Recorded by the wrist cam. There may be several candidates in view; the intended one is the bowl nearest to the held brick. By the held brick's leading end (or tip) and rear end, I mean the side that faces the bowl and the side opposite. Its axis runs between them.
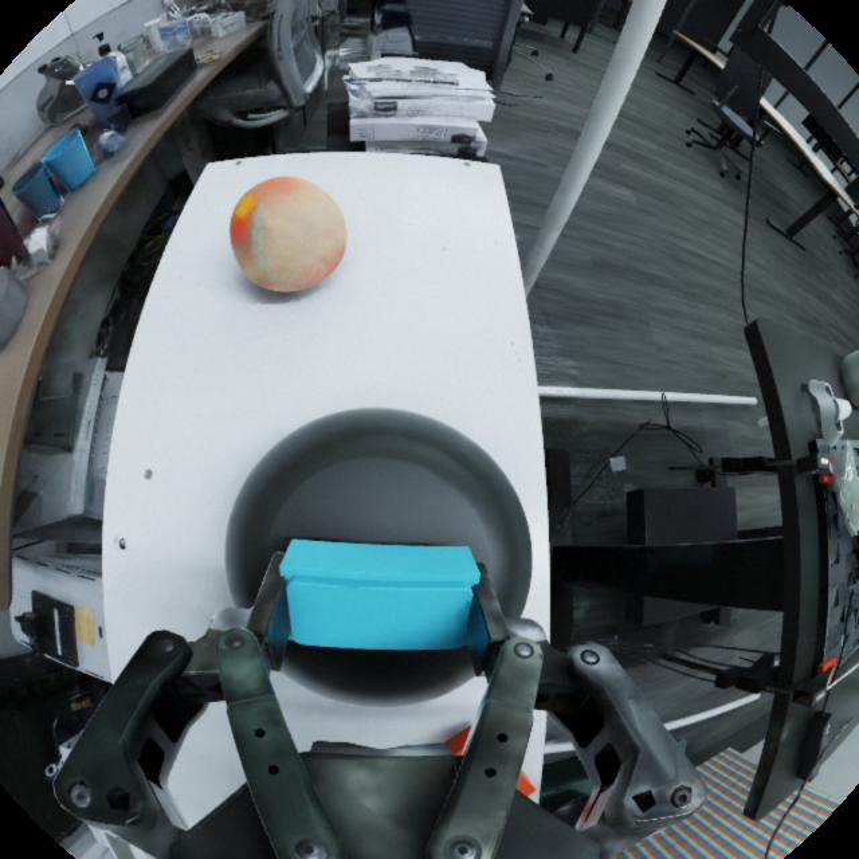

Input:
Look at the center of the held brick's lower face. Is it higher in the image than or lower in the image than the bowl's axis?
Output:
lower

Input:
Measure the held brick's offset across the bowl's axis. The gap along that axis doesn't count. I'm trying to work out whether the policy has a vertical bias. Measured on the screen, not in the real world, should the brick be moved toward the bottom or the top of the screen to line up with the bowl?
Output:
Top

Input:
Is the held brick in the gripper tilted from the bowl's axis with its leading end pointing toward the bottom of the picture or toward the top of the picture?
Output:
up

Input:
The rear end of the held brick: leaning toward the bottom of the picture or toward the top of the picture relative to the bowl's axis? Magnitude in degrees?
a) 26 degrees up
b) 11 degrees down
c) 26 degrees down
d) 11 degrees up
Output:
c

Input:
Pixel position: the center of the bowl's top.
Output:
(377, 568)

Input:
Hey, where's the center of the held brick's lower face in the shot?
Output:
(379, 581)

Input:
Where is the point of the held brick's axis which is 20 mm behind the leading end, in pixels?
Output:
(379, 614)

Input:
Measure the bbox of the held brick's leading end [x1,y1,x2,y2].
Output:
[291, 538, 468, 614]

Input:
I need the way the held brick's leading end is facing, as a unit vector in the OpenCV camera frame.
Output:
[-0.11, -0.19, 0.98]

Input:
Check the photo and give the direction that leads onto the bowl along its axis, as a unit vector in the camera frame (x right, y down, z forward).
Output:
[-0.13, 0.26, 0.96]

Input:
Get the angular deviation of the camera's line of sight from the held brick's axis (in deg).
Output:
34 degrees

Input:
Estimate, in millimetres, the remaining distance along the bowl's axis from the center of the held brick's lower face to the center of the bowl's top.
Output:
Hard to tell from nearly end-on: about 0 to 14 mm. A look from the side would settle it.

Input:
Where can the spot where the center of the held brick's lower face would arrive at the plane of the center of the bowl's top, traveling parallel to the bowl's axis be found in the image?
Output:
(379, 578)

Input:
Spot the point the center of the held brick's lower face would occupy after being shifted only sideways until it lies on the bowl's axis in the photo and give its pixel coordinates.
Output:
(377, 571)
